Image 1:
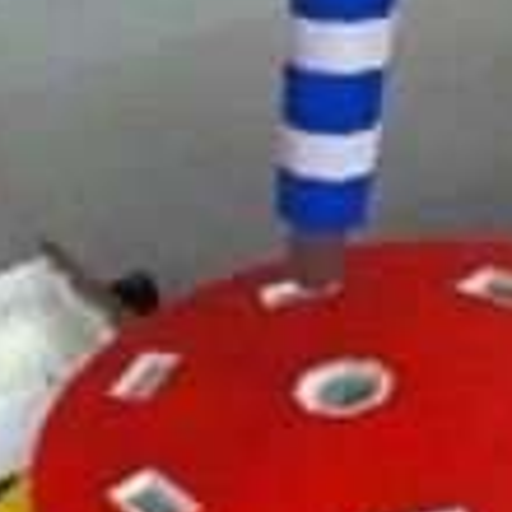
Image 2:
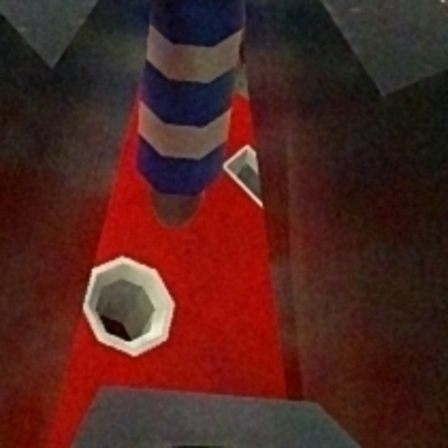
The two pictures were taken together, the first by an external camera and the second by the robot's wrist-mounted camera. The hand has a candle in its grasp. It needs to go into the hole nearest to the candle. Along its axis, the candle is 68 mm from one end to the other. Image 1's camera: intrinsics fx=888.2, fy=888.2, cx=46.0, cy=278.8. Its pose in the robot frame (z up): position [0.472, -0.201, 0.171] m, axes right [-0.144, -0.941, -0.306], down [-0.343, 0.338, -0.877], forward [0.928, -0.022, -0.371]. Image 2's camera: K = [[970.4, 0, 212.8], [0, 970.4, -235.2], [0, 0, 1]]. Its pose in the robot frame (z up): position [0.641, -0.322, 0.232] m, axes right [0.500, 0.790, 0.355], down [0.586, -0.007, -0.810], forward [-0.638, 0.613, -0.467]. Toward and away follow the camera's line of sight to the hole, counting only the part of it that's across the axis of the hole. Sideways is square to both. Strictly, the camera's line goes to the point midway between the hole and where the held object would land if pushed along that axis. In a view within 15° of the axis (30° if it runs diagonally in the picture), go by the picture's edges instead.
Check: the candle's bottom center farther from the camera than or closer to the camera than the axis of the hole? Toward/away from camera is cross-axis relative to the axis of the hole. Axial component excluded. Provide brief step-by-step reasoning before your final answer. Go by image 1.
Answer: Image 1: bottom at [313, 282], hole at [342, 385]
Image 2: bottom at [174, 211], hole at [128, 304]
Let g be the gap along the axis, d the offset away from image 1's camera, and s the offset to the right in image 1
s ≈ -0.8 mm
In image 1 it looks 15.3 mm out along the axis: 0.84 g + 0.55 d = 15.3
In image 2 it looks 13.3 mm out along the axis: 0.56 g - 0.66 d - 0.5 s = 13.3
Solving: g = 19.9 mm, d = -2.6 mm
=> closer
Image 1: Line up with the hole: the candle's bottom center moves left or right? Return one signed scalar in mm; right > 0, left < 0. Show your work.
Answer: Bottom at [313, 282], hole at [342, 385]
Gap along the axis ≈ 19.9 mm
Pushed straight in, it lands at [338, 395]
Its miss has a component of 5.6 px left
Scale that way ≈ 6.76 px/mm
Offset = 5.6 / 6.76 = 0.8 mm
=> 0.8
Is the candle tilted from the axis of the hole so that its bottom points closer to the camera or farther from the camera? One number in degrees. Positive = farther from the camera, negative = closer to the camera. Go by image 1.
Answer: 5
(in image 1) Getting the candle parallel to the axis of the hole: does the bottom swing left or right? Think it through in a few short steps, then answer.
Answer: Bottom at [313, 282]
30 mm back along its center line: [334, 80]
If it were straight, that would be at [269, 84]
The difference has a component of 63.4 px right
At about 8.08 px/mm, that's 63.4 / 8.08 = 7.8 mm
Its rear end leans asin(7.8 / 30) = 15° that way, so its bottom points left
=> right
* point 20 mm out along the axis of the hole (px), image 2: [172, 227]
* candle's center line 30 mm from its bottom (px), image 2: [189, 62]
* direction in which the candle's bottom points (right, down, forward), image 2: [-0.09, 0.87, 0.48]
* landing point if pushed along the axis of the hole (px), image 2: [131, 287]
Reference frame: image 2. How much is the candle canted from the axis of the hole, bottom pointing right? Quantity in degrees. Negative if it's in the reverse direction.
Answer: 15
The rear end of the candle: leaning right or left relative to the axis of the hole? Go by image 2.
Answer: left
